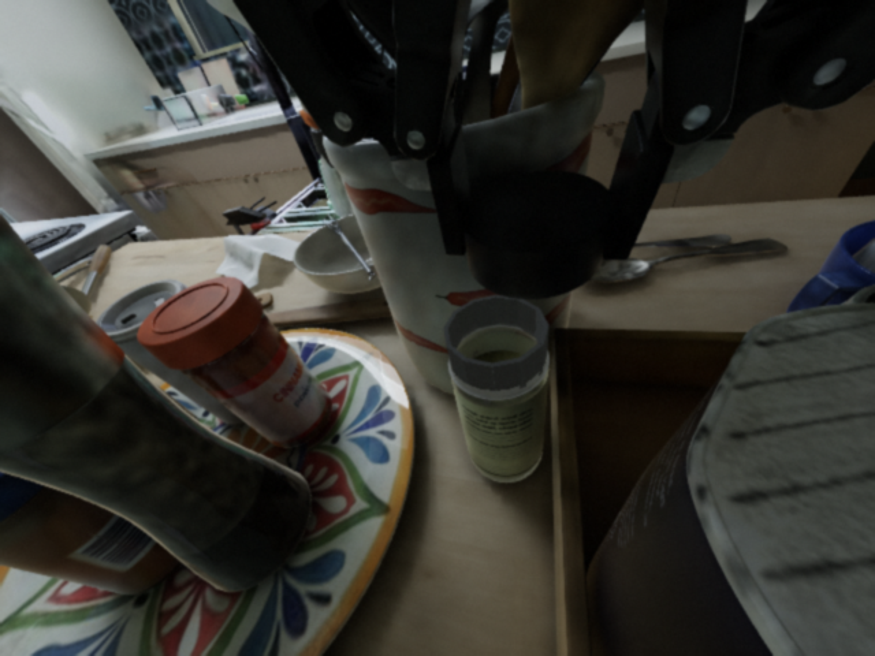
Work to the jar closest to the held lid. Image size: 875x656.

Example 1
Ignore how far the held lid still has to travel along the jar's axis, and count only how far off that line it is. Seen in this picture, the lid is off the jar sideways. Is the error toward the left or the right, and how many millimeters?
Toward the right, 16.2 mm

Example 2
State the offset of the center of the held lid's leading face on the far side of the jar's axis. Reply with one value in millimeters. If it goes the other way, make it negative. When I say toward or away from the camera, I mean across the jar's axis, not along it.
+11.6

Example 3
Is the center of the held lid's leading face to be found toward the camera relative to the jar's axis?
No

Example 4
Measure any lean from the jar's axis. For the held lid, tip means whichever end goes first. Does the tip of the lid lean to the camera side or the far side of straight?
It leans to the far side, by 8°.

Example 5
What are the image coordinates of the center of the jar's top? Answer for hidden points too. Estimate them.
(493, 326)

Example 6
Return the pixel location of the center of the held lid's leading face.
(532, 252)

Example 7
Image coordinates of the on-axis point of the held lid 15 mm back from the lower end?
(533, 218)

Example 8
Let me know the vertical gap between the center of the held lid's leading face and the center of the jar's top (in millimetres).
27.1 mm

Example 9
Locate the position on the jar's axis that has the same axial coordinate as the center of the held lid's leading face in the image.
(488, 273)

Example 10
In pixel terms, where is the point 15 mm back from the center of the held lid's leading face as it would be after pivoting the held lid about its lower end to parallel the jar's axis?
(533, 215)

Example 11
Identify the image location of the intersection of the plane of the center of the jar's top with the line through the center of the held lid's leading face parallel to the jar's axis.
(531, 306)
